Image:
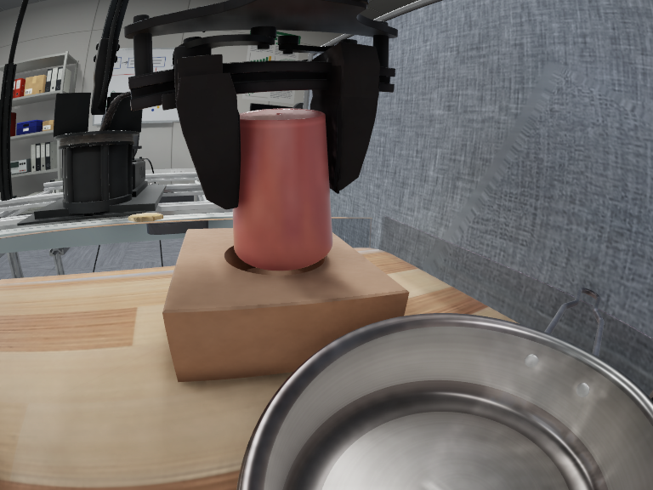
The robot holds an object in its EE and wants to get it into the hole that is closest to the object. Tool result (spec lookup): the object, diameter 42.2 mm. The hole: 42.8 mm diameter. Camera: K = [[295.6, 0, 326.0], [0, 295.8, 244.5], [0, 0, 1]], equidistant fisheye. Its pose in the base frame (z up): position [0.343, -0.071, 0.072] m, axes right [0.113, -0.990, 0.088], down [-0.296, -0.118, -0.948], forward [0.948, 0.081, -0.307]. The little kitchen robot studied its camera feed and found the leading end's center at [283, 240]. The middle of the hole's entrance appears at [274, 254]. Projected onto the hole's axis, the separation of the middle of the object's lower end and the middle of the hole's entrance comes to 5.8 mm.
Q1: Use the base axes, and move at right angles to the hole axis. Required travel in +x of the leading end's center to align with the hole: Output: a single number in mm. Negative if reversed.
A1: -2.4
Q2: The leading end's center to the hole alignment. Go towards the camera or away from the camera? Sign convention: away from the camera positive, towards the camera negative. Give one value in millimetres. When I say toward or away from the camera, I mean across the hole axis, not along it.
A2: -1.6
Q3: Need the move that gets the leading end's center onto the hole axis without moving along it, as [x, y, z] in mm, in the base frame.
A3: [-2.4, 2.9, 0.0]
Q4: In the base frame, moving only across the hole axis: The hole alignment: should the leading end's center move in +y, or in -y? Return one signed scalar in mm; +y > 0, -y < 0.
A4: 2.9
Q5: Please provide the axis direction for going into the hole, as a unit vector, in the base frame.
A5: [0.00, 0.00, -1.00]
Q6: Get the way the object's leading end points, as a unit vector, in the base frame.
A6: [0.26, -0.02, -0.96]
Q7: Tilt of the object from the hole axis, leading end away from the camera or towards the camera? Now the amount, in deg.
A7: 14° away
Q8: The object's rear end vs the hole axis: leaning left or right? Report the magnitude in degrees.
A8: 5° left
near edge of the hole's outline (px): [273, 275]
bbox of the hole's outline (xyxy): [224, 239, 324, 275]
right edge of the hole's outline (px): [324, 256]
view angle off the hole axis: 70°
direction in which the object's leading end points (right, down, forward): [-0.03, 0.84, 0.54]
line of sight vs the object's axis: 58°
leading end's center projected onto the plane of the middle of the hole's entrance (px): [282, 253]
